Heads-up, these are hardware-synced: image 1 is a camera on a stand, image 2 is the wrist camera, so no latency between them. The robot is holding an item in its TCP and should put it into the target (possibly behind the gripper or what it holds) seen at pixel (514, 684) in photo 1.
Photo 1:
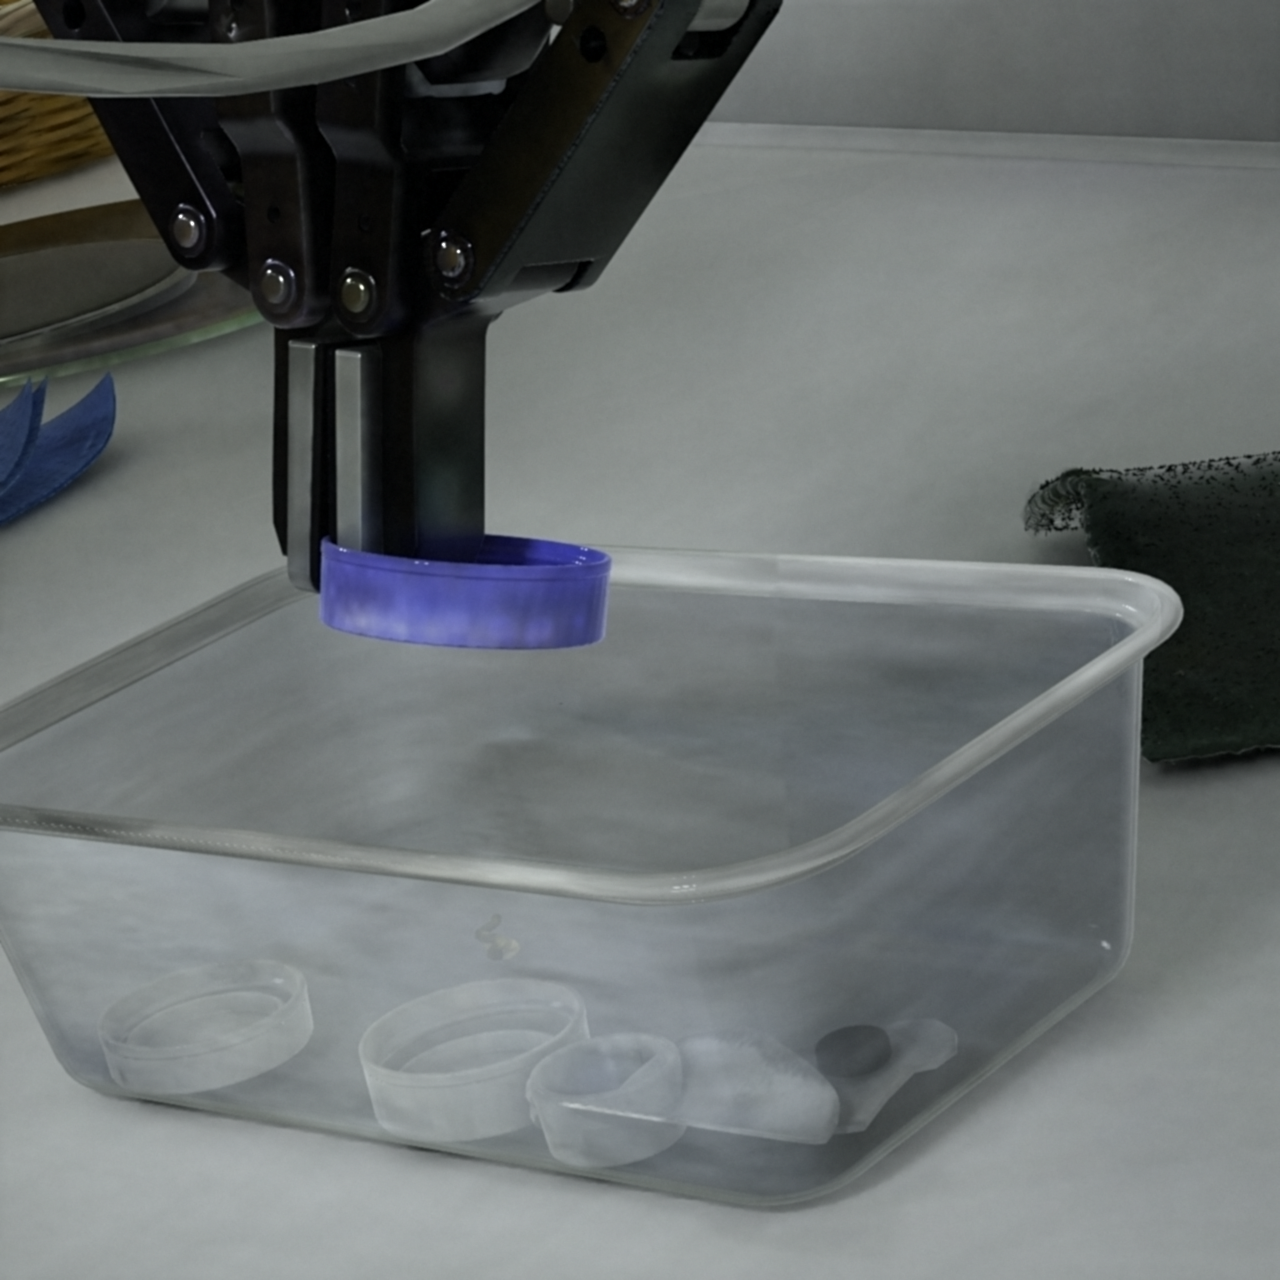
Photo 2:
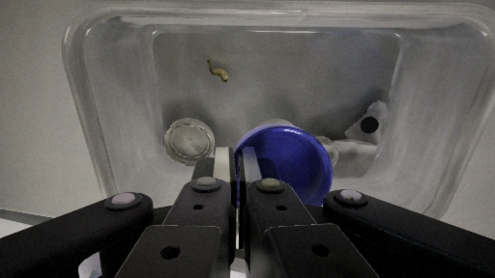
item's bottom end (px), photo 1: (462, 629)
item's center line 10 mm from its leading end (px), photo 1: (466, 558)
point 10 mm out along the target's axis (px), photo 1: (500, 618)
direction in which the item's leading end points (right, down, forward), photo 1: [-0.07, 0.99, 0.13]
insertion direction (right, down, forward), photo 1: [0.19, 0.93, 0.30]
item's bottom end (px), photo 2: (275, 169)
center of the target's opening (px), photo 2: (278, 144)
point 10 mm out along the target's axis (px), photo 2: (280, 156)
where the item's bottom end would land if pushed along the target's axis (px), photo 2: (274, 156)
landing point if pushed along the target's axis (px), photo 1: (477, 699)
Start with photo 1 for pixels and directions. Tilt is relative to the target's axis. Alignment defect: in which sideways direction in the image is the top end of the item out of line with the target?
Right
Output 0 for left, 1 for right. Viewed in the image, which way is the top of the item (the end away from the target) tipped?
1
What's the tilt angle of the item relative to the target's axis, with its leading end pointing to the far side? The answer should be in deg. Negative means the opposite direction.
-9
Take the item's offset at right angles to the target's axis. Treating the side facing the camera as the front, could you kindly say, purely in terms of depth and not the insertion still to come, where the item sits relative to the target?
In front of it
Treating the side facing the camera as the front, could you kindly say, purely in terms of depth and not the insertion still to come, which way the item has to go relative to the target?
Toward the back
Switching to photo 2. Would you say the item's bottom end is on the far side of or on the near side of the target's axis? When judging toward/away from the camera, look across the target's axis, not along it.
far side
